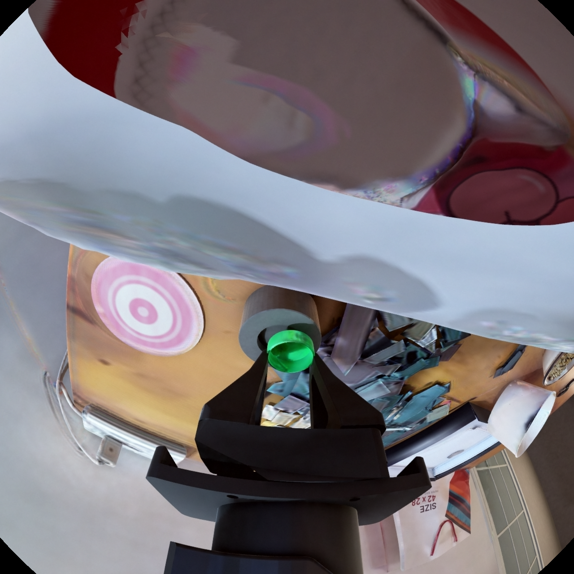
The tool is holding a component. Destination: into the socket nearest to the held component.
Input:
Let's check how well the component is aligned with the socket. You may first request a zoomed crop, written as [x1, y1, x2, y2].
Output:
[230, 270, 360, 400]
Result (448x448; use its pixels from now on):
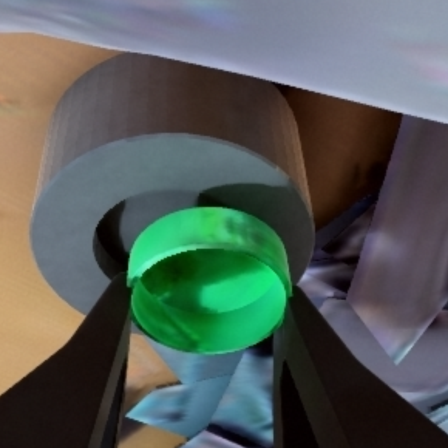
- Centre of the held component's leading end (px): [208, 260]
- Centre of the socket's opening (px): [172, 248]
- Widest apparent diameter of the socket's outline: 159 px
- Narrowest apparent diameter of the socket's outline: 112 px
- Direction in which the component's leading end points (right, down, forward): [0.00, -0.53, 0.85]
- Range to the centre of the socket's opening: 17.9 cm
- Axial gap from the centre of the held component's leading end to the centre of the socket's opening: 7 mm
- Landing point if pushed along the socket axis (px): [207, 235]

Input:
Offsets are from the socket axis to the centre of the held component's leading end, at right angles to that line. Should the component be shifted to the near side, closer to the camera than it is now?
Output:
No

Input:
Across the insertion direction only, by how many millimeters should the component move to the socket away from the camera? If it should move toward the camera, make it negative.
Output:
+3 mm

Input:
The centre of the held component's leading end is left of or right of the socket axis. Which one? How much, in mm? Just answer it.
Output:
7 mm right

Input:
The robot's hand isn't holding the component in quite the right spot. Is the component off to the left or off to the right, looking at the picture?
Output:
It's off to the right.
